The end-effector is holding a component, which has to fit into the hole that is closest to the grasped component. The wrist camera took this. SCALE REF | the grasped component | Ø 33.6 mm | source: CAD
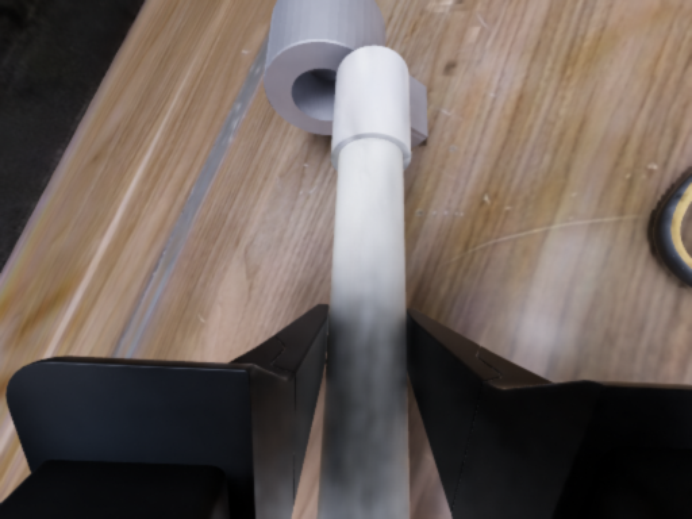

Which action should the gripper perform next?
Tilt the component's tail end 4° farther from the camera, pivoting on its leading end. Shift the component 22.7 mm left and 15.9 mm farther from the camera. Then guide it straight in.

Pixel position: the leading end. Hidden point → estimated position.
(372, 81)

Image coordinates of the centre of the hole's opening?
(325, 97)

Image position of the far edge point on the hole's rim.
(326, 120)

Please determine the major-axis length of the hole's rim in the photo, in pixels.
68

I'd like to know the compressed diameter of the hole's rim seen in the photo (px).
51

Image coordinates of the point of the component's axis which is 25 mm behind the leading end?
(371, 124)

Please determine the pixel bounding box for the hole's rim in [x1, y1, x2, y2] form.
[291, 68, 358, 120]

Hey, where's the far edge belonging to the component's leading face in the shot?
(368, 109)

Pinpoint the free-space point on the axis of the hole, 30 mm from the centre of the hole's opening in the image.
(321, 148)

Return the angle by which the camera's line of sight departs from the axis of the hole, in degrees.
48

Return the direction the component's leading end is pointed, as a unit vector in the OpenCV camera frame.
[0.04, -0.95, 0.31]

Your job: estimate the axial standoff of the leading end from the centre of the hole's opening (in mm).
3.8

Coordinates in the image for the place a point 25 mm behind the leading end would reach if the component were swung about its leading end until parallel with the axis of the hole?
(371, 127)

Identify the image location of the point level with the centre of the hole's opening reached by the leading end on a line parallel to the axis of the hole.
(372, 74)

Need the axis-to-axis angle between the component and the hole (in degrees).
4
